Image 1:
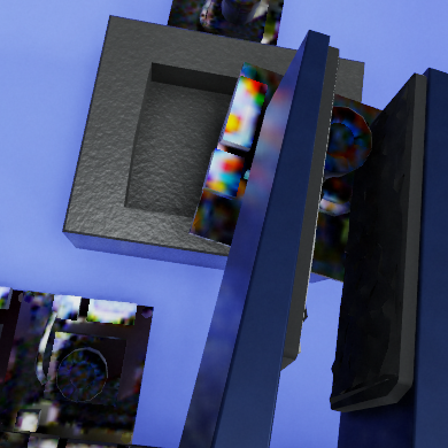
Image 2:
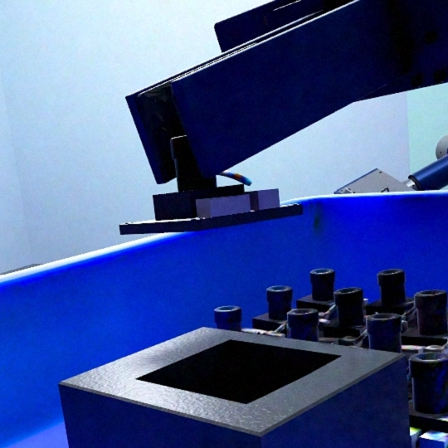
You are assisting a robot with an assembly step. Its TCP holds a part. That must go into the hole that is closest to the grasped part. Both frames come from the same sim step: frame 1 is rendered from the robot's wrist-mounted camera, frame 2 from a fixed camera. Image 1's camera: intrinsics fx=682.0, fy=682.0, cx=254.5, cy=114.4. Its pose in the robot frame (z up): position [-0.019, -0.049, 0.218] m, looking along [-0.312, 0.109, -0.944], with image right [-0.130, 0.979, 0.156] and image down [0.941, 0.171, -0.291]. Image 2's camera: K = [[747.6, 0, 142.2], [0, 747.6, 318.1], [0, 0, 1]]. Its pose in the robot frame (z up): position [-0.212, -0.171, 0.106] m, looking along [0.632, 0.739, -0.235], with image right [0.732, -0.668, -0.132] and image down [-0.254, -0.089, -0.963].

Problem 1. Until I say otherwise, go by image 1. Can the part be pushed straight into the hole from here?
No. Swing the part's back end 2 degrees left and 4 degrees up in the image, pivoting on its leading end. Roll it 8 degrees counterclockwise, as seen from its back end. Move the part 15.6 mm left and 15.6 mm up in the image. Then slide it straight in.

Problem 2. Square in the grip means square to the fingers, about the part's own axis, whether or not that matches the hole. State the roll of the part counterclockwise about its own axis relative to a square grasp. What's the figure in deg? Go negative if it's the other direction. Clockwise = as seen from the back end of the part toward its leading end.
-3
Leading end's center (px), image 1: [300, 174]
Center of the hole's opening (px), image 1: [211, 144]
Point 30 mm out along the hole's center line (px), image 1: [224, 111]
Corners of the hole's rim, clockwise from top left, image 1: [149, 61], [294, 88], [277, 231], [121, 206]
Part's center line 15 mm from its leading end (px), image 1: [320, 163]
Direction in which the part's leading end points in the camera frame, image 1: [-0.19, 0.23, 0.95]
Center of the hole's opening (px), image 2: [238, 367]
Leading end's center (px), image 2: [209, 224]
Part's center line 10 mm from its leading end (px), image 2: [205, 190]
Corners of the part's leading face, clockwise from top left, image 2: [120, 234], [218, 219], [303, 214], [197, 231]
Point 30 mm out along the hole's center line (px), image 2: [226, 259]
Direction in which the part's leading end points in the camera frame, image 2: [0.12, 0.98, 0.16]
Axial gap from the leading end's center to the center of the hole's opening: 36.9 mm
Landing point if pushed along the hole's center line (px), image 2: [222, 346]
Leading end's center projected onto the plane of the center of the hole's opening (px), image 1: [269, 204]
